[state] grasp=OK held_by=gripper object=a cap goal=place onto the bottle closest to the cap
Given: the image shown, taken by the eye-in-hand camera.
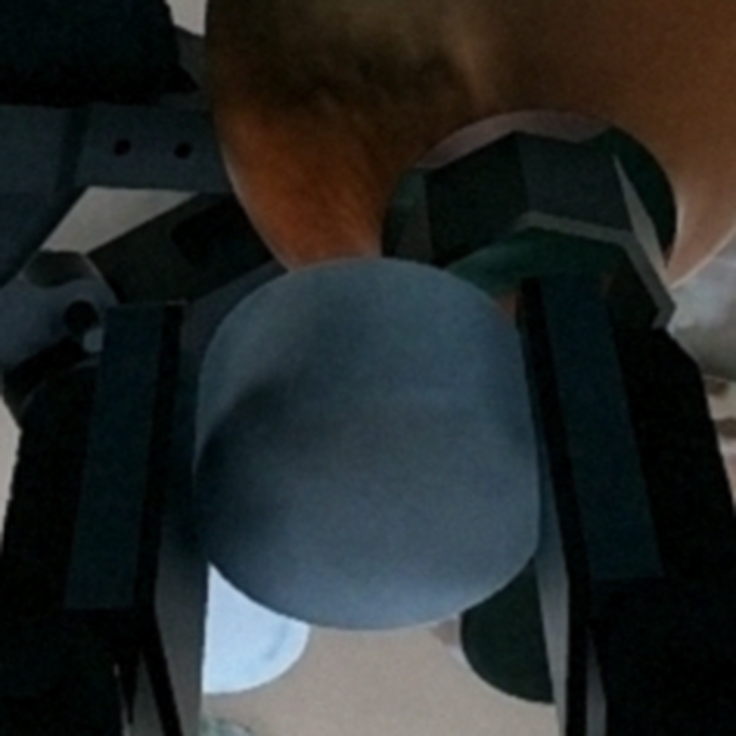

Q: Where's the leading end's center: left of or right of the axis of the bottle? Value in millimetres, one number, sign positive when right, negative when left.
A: -16.0
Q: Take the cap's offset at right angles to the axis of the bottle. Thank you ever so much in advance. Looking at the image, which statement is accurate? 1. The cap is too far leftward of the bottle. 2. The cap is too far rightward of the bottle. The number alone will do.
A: 1
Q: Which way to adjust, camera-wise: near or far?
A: Near.
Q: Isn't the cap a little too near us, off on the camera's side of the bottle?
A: No
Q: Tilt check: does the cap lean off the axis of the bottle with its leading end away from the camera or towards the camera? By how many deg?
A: Towards, 3 degrees
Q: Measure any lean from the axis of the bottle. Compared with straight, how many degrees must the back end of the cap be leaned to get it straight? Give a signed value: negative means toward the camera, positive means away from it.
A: -3°
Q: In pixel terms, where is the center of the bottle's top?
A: (538, 324)
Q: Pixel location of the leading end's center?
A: (364, 382)
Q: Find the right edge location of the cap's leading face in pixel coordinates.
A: (530, 363)
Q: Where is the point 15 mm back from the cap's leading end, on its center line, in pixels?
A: (369, 502)
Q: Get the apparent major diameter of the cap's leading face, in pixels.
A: 331 px
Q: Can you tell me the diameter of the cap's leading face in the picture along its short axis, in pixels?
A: 245 px
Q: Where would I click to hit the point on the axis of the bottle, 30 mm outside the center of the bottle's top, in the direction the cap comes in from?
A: (583, 559)
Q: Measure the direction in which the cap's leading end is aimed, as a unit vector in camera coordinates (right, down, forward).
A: [0.03, -0.69, 0.72]
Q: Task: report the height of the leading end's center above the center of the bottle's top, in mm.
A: 3.6 mm
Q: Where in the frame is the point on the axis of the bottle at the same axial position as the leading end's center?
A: (543, 349)
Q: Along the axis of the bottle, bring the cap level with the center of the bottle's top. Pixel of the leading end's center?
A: (362, 357)
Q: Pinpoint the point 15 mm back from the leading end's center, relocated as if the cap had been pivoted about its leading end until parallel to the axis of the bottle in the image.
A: (371, 495)
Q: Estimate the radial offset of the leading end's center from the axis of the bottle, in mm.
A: 16.0 mm
